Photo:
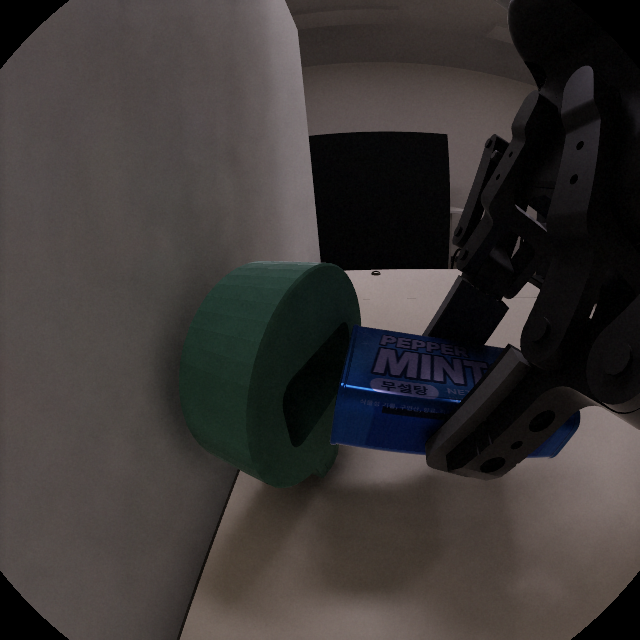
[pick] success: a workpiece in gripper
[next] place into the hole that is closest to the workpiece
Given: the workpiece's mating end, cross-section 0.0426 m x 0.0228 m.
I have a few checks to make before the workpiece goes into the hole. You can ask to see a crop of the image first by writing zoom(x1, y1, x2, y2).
zoom(180, 240, 510, 570)
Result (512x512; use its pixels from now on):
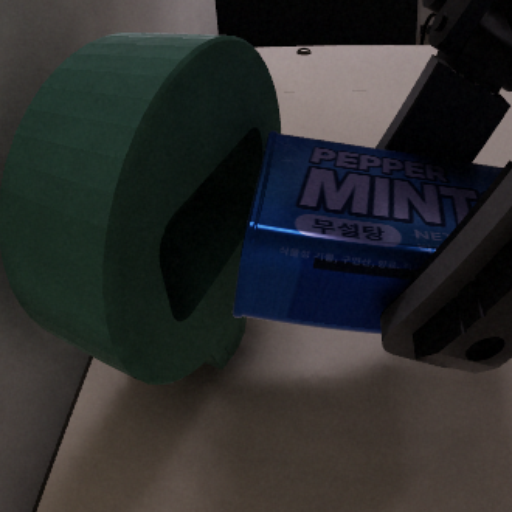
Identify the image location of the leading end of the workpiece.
(253, 214)
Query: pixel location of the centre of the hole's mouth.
(223, 217)
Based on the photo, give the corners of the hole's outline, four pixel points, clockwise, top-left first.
(261, 117), (264, 206), (176, 334), (153, 236)
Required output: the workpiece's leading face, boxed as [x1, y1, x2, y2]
[231, 132, 269, 316]
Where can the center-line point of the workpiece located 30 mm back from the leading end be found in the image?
(394, 236)
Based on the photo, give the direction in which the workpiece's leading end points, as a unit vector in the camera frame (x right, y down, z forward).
[-0.98, -0.15, 0.16]
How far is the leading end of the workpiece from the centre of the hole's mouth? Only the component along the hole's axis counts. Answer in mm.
6.8 mm
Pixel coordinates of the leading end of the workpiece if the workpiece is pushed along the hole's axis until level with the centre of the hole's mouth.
(223, 208)
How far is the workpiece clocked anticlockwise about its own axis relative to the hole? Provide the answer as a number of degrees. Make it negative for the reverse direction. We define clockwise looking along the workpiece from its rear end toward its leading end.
-1
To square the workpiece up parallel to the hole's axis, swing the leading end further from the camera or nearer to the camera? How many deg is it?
further, 17 degrees
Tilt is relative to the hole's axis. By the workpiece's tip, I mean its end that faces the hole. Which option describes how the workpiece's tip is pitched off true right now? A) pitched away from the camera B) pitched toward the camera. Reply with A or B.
B
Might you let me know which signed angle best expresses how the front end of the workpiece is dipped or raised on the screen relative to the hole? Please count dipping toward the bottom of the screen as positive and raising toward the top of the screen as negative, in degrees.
+3°
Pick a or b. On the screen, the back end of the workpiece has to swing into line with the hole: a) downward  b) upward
a
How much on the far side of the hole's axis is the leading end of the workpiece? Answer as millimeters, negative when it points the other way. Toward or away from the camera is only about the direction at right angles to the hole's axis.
-1.2
